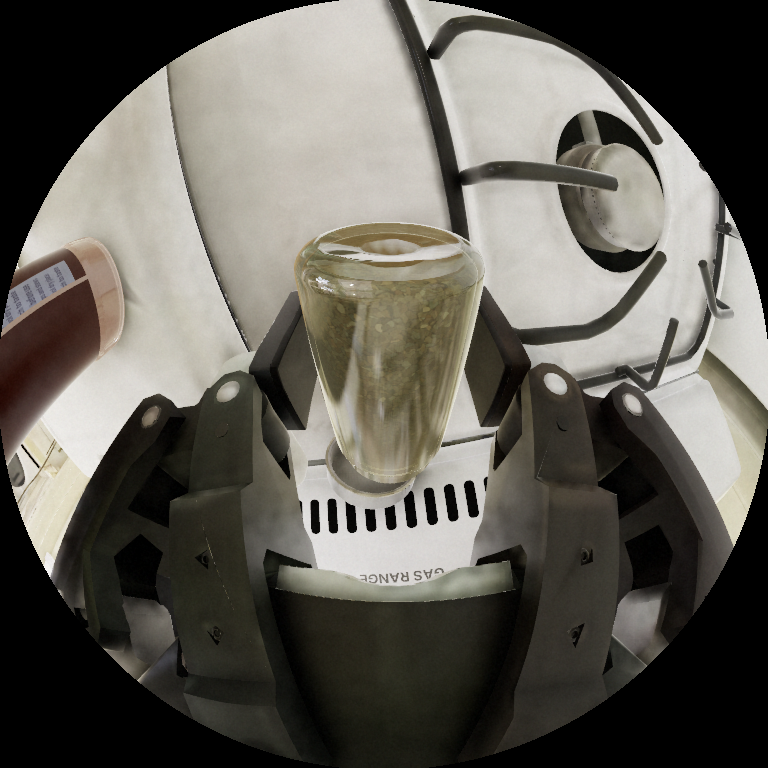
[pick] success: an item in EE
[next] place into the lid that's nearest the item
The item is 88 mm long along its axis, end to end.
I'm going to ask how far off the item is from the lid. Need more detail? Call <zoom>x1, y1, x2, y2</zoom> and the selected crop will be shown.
<zoom>120, 170, 550, 600</zoom>
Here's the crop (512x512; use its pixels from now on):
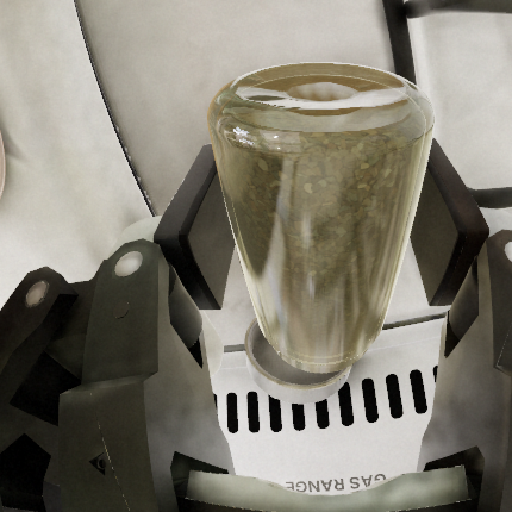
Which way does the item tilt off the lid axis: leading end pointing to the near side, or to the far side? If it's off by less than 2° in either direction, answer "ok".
far side
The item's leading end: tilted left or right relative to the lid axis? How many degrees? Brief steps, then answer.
Leading end at (321, 324)
50 mm back along its center line: (321, 226)
If it were straight, that would be at (344, 207)
The difference has a component of 19.3 px left
At about 3.67 px/mm, that's 19.3 / 3.67 = 5.3 mm
Its back end leans asin(5.3 / 50) = 6° that way, so its leading end points right
So: 6° right
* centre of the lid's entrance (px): (301, 341)
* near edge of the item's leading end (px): (314, 373)
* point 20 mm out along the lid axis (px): (306, 306)
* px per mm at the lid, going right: 2.5
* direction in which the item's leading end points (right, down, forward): [0.01, 0.68, 0.73]
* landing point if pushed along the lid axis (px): (317, 342)
